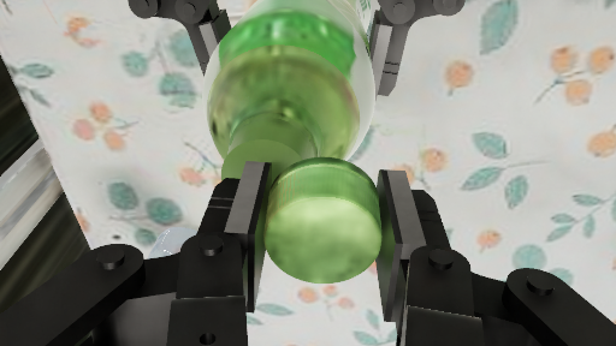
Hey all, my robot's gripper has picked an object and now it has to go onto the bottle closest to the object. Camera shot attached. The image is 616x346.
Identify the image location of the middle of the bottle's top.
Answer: (265, 179)

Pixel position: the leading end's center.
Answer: (323, 202)

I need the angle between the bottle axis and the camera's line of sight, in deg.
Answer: 32.4°

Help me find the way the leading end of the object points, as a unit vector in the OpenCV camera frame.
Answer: [0.03, -0.56, 0.83]

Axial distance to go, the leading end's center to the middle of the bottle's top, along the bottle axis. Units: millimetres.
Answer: 4.6 mm

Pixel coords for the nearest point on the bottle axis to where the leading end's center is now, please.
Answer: (262, 188)

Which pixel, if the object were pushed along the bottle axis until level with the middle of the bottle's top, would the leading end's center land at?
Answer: (324, 193)

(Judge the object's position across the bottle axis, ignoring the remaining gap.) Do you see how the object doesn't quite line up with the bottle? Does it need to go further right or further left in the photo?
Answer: It needs to go further left.

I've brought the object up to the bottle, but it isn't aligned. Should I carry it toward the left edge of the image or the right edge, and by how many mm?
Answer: The left edge, 17.1 mm

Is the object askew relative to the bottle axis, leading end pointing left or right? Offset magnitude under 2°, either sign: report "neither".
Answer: Left

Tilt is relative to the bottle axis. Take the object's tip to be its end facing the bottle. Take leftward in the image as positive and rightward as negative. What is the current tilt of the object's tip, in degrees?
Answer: 3.8°

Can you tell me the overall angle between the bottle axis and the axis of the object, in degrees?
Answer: 5.1°
